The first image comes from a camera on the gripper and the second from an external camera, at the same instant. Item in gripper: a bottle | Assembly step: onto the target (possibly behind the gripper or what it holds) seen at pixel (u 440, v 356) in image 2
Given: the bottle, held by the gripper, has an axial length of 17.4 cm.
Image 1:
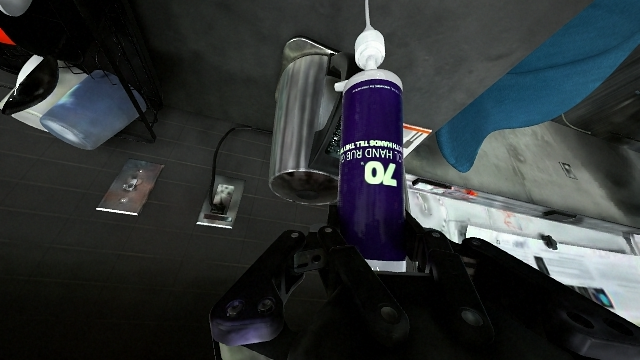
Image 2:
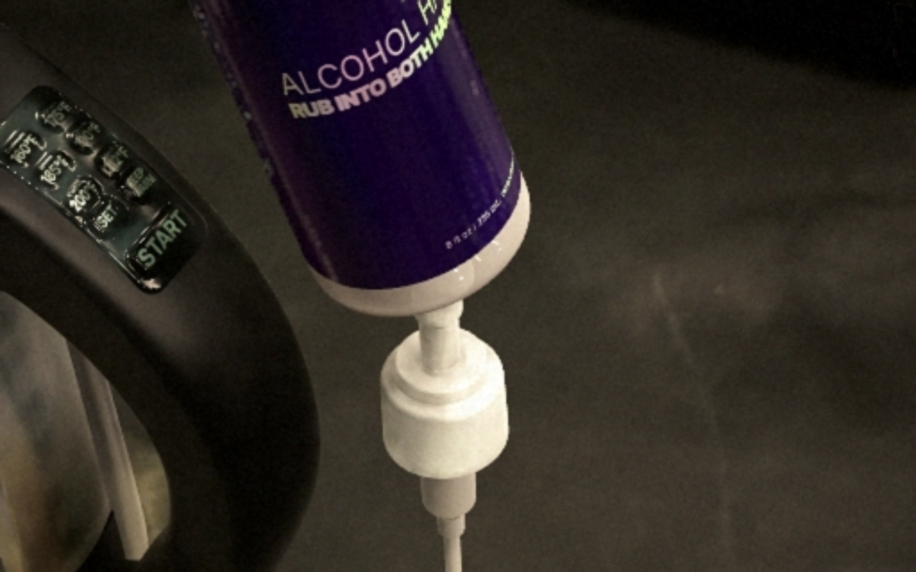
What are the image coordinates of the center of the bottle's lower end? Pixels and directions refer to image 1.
(371, 87)

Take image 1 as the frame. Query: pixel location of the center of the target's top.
(370, 60)

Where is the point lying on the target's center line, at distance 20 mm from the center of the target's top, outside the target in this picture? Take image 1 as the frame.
(371, 74)

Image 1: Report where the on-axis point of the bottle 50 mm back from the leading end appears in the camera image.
(370, 143)

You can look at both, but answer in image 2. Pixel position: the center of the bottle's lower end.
(425, 243)

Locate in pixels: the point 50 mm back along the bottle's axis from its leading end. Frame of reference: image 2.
(349, 65)

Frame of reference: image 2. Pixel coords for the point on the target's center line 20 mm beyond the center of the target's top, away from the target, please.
(436, 290)

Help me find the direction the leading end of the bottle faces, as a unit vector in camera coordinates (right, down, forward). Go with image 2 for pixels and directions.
[0.29, 0.69, 0.66]

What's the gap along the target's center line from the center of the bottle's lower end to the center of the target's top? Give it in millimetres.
34 mm

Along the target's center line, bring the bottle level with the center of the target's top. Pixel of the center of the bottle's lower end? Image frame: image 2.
(433, 357)

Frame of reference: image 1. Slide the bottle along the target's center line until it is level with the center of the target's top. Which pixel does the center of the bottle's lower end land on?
(370, 62)

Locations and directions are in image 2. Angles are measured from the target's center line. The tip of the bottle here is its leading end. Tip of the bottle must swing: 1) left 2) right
1

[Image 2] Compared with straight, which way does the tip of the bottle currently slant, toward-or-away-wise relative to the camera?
Toward the camera

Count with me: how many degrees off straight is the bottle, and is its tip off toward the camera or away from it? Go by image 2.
2 degrees, toward the camera.
